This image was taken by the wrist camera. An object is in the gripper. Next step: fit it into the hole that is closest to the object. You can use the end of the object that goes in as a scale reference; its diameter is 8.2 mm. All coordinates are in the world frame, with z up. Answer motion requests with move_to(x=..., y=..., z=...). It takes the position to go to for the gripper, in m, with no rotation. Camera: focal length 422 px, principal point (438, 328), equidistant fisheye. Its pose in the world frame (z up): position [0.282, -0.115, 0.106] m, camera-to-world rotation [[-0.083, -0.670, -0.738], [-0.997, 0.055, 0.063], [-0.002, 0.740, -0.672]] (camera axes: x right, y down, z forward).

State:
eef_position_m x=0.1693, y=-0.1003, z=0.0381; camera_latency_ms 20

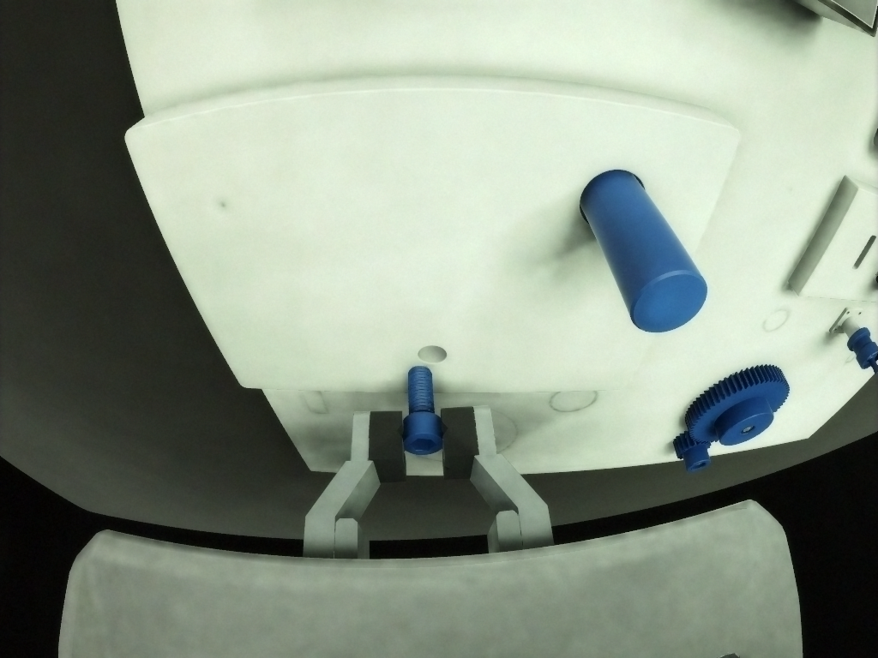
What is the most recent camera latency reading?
20 ms
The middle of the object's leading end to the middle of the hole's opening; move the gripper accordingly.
move_to(x=0.1775, y=-0.1052, z=0.0370)
